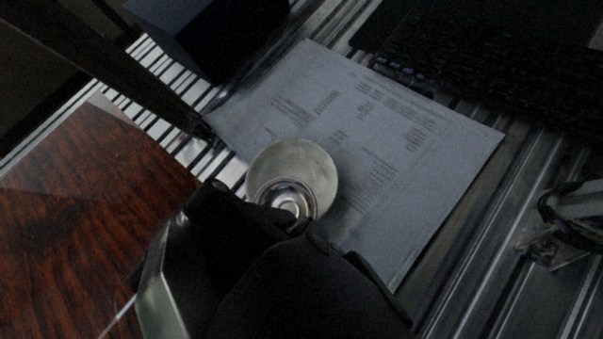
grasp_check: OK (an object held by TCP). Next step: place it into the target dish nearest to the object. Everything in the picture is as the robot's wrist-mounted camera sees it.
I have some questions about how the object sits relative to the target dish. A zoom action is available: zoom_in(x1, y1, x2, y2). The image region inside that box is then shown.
zoom_in(150, 29, 460, 339)
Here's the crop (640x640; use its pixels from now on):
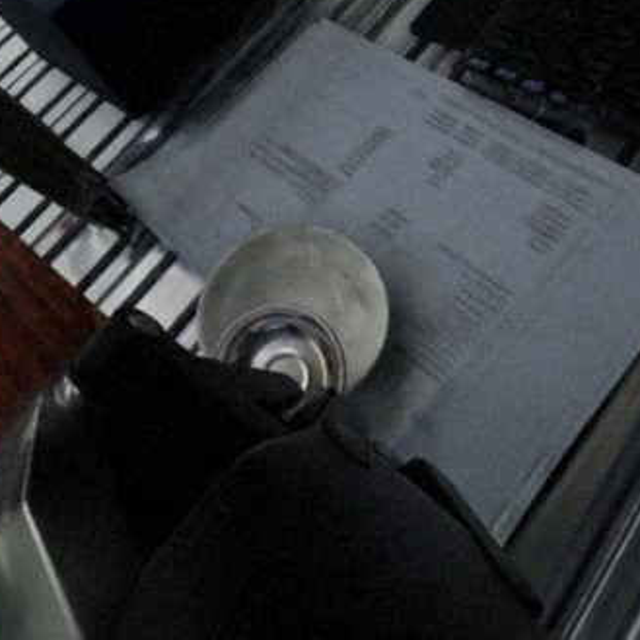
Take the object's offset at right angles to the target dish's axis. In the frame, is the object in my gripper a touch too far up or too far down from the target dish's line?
down
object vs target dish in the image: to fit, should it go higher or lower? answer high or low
high
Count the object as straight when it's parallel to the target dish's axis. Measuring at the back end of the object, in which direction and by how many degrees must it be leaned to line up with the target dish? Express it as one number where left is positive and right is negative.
-7°
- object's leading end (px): (285, 378)
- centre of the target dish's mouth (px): (288, 310)
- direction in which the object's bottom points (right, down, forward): [0.29, 0.32, 0.90]
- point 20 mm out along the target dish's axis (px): (277, 298)
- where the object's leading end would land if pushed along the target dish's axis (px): (287, 379)
